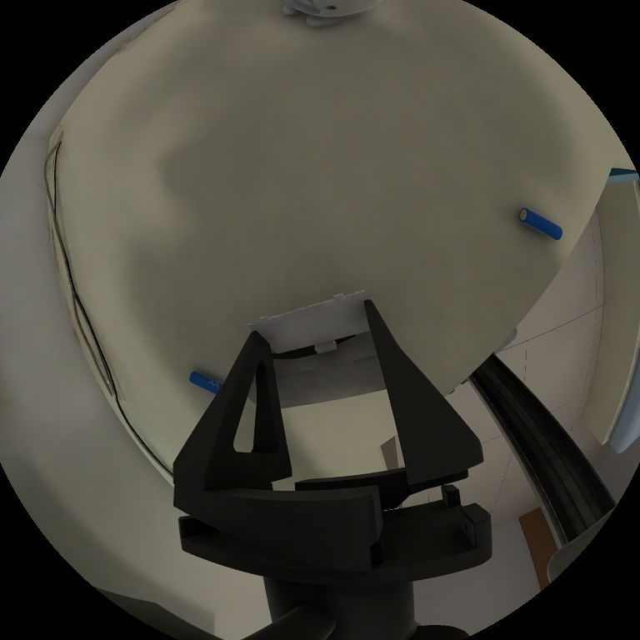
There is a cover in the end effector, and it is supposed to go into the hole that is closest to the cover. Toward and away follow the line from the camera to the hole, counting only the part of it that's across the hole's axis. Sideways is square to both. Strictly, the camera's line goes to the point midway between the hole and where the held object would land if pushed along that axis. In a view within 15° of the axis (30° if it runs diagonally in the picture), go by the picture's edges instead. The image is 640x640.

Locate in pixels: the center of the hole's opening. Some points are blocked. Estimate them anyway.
(304, 349)

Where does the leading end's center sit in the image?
(327, 347)

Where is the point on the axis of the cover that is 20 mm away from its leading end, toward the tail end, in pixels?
(314, 329)

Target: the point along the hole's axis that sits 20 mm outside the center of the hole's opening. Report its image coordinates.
(291, 327)

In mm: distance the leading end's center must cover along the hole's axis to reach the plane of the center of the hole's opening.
4 mm

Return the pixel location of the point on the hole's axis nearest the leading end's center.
(302, 345)

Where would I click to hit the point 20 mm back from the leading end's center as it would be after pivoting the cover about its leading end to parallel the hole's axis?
(314, 323)

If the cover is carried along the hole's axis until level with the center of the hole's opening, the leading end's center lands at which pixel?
(329, 352)

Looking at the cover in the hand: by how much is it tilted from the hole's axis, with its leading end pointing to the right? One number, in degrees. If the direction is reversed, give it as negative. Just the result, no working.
5

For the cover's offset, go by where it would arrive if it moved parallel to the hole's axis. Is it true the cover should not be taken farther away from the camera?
No

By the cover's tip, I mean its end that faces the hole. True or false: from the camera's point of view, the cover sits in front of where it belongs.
True

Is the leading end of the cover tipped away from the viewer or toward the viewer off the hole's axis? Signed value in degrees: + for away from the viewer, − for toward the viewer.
10

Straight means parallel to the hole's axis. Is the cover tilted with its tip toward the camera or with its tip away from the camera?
It's tilted 10° with its tip away from the camera.
